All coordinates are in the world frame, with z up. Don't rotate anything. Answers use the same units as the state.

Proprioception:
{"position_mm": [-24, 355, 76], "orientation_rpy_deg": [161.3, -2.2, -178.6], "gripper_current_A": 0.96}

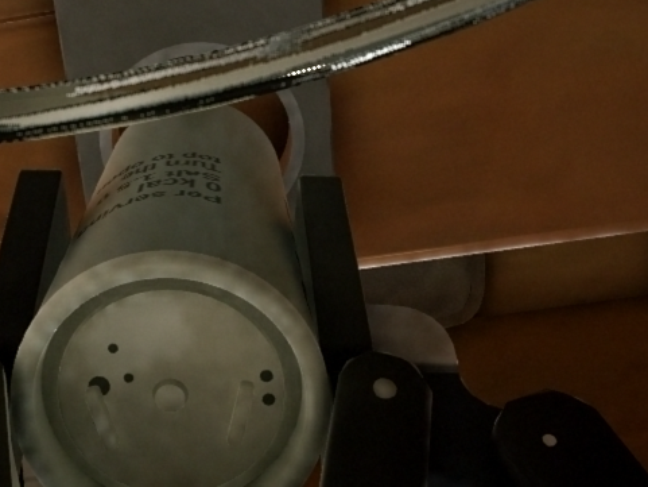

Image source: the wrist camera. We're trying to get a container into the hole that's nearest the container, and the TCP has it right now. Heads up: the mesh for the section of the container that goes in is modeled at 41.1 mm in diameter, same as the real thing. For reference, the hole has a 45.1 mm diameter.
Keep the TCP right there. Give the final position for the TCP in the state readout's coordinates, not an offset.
[-24, 355, 76]
